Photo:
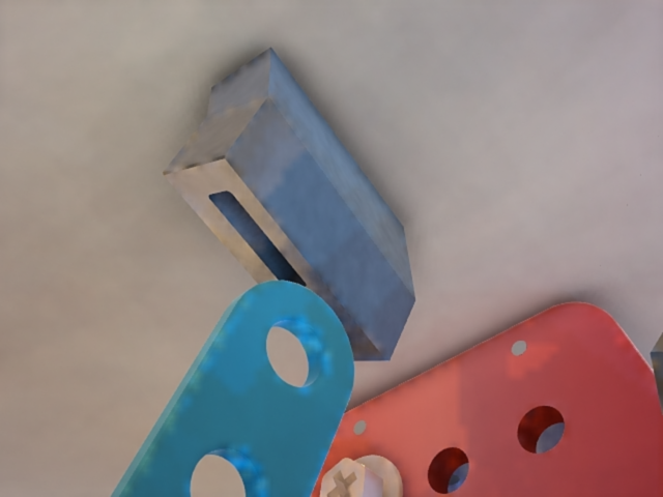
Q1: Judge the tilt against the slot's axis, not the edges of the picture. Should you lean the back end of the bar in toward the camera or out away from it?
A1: away
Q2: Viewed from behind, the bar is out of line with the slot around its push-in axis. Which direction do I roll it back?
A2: Clockwise
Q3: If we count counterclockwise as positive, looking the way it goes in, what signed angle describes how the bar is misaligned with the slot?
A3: 16°
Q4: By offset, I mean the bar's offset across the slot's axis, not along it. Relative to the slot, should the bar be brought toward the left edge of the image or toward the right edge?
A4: It should be brought toward the left edge.
